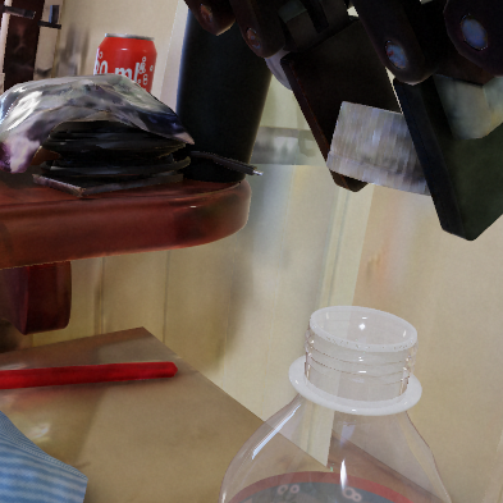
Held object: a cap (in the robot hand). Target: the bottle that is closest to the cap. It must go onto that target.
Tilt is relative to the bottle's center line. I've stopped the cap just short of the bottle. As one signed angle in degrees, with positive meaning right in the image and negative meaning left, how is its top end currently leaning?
3°
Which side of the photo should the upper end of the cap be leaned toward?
The left.
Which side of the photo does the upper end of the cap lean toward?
The right.
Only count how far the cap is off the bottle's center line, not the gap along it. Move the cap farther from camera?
No
